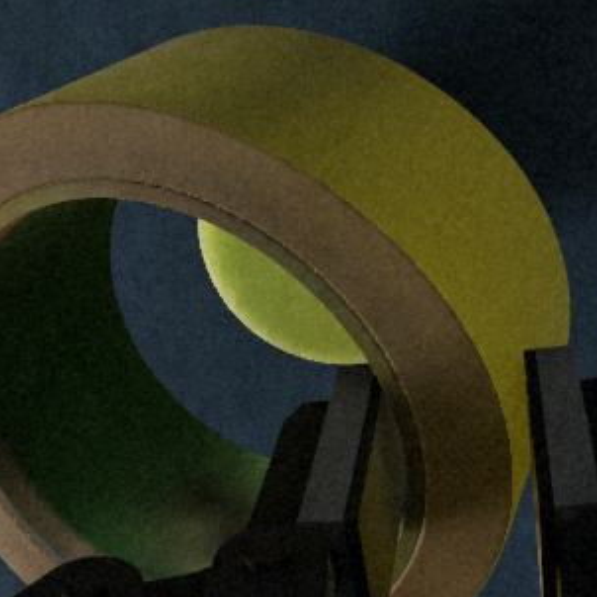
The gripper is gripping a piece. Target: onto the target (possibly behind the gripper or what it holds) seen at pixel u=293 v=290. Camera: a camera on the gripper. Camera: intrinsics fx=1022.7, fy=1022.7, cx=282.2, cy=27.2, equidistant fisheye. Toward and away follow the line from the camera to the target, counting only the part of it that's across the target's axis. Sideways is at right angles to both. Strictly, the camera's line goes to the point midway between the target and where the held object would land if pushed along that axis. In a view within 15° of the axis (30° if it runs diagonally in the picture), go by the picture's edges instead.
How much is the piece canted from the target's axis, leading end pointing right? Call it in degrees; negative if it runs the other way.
3.6
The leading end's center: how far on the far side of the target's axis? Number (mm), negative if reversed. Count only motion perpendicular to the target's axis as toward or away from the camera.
-3.4
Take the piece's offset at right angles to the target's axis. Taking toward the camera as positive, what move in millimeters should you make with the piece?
-3.4 mm
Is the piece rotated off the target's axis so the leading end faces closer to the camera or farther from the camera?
Farther
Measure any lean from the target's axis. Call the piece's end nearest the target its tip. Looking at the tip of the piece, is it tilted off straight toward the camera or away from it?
Away
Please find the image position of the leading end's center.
[286, 300]
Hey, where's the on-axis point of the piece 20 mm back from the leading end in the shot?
[240, 350]
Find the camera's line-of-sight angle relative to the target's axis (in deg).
39.1
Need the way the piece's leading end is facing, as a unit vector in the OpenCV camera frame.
[0.39, -0.20, 0.90]
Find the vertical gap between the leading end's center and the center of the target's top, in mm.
7.6
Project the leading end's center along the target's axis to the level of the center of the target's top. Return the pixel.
[301, 279]
